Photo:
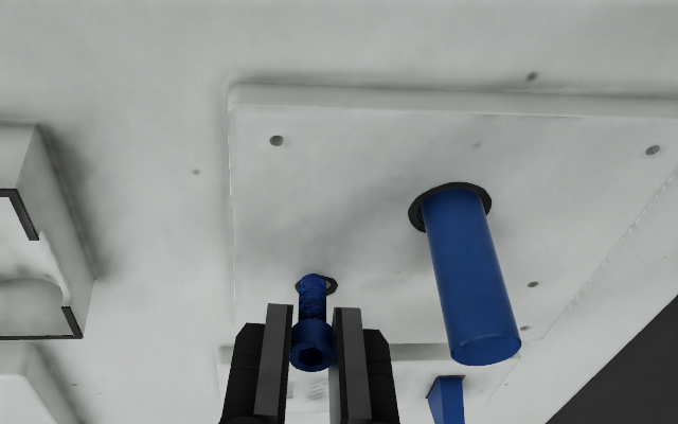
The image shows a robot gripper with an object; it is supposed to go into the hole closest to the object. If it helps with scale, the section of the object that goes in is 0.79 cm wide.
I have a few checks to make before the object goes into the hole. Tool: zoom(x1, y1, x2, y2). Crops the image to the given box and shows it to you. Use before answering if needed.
zoom(210, 240, 370, 400)
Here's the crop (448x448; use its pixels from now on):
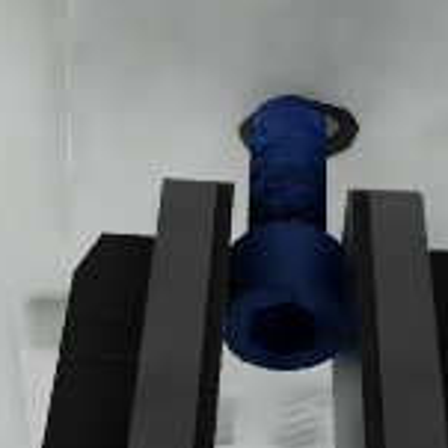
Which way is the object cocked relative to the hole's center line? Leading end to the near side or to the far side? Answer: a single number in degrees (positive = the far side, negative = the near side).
15
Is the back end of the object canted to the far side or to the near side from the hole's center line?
Near side
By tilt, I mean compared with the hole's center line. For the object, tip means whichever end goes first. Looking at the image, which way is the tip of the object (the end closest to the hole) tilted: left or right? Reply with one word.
right
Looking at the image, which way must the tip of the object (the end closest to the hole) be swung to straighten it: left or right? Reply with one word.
left
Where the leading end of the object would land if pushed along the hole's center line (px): (288, 111)
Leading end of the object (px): (288, 123)
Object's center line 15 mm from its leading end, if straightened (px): (296, 251)
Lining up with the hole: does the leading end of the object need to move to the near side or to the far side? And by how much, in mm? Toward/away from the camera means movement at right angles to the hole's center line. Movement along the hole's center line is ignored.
Far side, 4.5 mm
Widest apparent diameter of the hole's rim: 81 px
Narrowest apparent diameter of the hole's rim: 42 px
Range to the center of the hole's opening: 18.9 cm
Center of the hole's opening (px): (299, 132)
